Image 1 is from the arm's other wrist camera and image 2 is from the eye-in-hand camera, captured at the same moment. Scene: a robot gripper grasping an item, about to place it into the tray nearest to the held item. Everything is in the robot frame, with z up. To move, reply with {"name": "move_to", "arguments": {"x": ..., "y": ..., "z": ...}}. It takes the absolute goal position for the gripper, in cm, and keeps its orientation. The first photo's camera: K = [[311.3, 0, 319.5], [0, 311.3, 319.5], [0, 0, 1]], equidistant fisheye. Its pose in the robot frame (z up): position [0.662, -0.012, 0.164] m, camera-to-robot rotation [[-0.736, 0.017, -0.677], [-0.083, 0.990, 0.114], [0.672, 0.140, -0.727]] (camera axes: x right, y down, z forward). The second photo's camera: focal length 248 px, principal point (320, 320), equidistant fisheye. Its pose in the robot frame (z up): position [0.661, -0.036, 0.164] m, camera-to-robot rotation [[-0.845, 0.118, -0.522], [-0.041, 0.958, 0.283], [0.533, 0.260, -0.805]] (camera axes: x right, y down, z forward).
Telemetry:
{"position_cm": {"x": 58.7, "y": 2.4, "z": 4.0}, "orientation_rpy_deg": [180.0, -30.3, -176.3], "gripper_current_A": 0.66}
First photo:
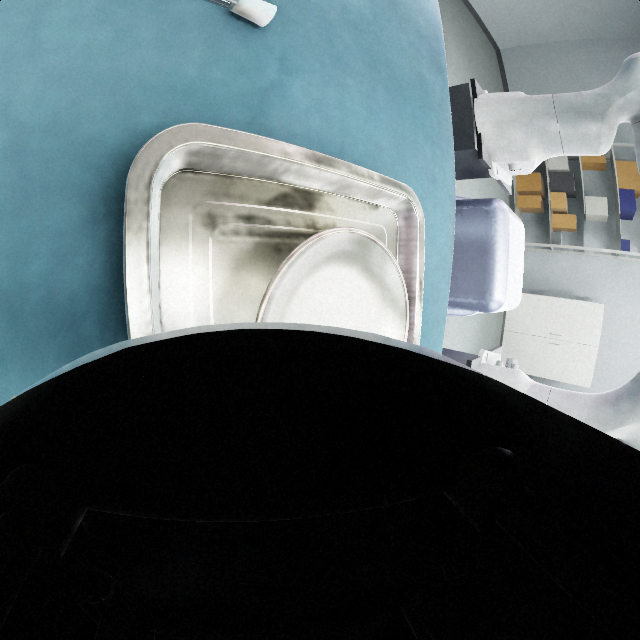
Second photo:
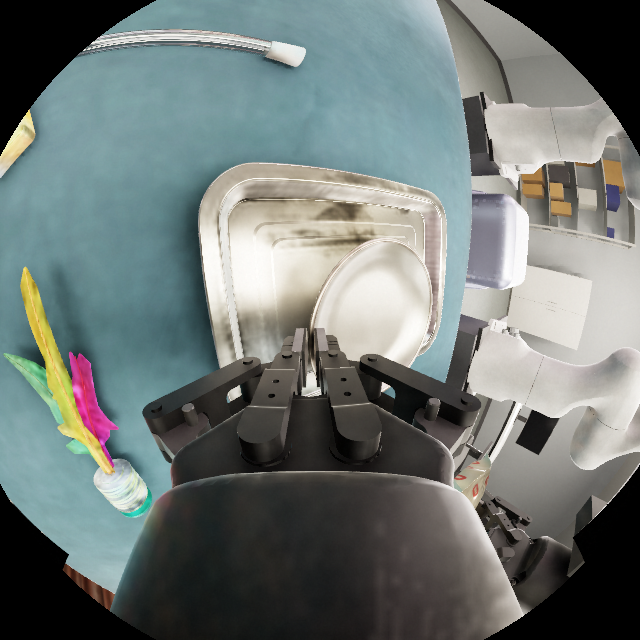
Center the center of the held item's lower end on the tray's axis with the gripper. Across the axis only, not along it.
{"name": "move_to", "arguments": {"x": 58.9, "y": -0.3, "z": 4.0}}
